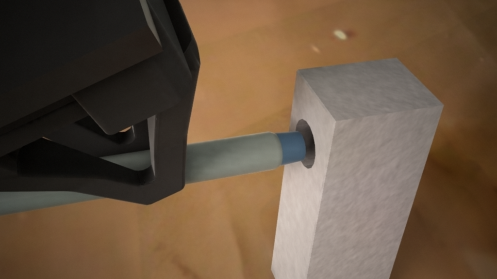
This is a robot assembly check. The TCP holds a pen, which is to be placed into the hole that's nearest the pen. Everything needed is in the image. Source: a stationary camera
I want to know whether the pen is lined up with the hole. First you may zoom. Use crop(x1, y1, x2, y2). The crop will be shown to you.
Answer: crop(170, 80, 340, 250)
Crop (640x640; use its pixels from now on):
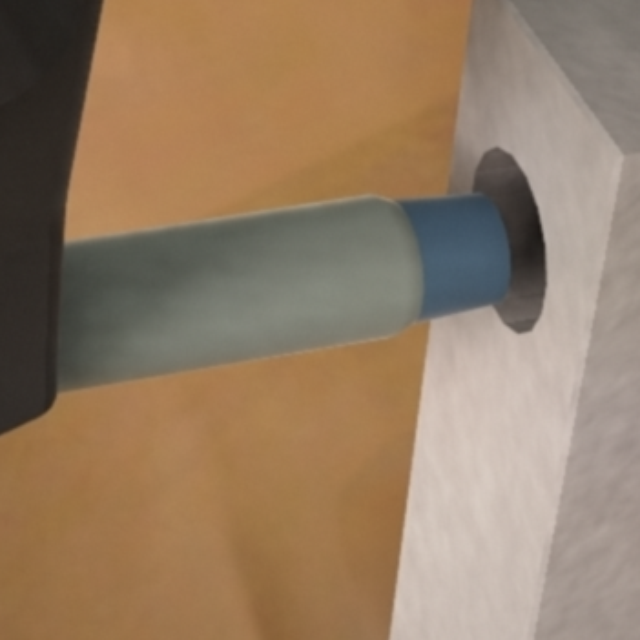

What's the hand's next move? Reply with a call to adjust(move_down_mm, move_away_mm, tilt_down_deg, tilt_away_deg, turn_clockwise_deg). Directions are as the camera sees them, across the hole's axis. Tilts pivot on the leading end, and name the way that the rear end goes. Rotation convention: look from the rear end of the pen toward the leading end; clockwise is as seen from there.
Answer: adjust(-0.5, 0.3, 0, 2, 0)

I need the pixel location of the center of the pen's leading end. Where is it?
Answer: (486, 248)

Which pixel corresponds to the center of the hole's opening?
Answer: (507, 240)

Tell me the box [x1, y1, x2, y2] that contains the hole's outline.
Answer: [471, 148, 546, 333]

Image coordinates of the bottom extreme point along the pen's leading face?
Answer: (495, 306)

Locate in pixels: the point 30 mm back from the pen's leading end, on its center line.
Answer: (184, 297)

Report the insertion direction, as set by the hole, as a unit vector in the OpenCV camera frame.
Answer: [0.95, -0.14, 0.28]

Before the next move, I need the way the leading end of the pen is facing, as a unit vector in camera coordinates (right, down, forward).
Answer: [0.94, -0.14, 0.32]

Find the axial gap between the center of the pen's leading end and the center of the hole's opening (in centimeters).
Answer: 0.2 cm

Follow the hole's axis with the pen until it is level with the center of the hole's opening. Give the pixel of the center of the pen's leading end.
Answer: (509, 245)
